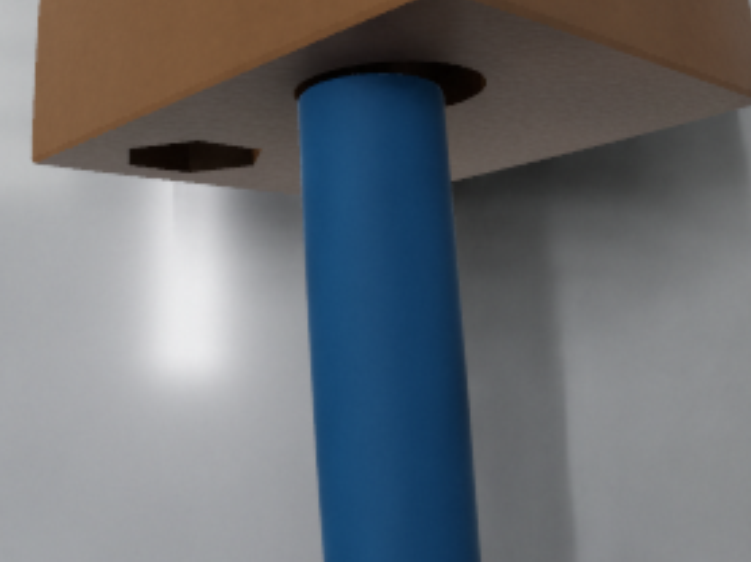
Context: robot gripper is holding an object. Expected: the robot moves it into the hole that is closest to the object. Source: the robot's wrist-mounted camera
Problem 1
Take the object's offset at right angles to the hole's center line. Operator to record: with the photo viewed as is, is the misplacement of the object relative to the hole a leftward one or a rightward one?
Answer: Leftward
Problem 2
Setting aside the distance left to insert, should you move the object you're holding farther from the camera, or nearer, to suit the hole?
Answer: Farther
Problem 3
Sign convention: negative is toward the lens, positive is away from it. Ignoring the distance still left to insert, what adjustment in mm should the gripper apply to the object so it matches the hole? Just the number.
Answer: 3
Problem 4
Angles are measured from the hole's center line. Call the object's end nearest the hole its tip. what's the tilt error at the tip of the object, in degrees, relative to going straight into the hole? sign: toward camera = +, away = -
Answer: -2°
